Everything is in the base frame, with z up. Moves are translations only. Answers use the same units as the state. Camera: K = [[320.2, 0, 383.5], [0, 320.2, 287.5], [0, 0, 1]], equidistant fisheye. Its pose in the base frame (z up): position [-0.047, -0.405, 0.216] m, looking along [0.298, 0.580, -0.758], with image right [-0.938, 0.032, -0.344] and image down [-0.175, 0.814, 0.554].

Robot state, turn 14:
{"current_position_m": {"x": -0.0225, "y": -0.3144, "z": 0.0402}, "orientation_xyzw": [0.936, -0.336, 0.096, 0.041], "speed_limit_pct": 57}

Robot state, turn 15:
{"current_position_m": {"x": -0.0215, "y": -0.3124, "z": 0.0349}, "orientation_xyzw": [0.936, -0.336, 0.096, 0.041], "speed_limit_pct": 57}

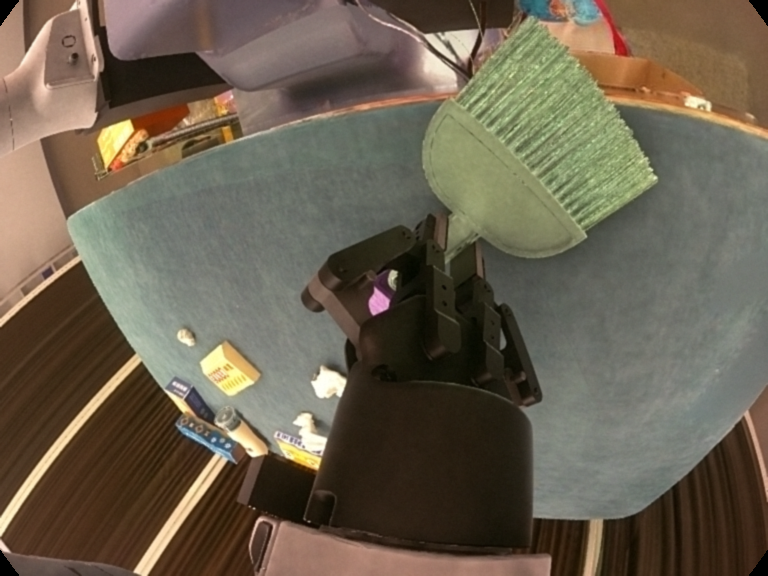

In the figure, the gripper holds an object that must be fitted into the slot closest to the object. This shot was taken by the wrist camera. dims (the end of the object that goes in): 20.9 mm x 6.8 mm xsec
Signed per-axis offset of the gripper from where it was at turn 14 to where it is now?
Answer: {"x": 0.0010, "y": 0.0020, "z": -0.0053}
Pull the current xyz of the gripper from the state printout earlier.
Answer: {"x": -0.0215, "y": -0.3124, "z": 0.0349}
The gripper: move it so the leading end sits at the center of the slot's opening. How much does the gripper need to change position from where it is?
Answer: {"x": 0.0010, "y": 0.0002, "z": 0.0050}
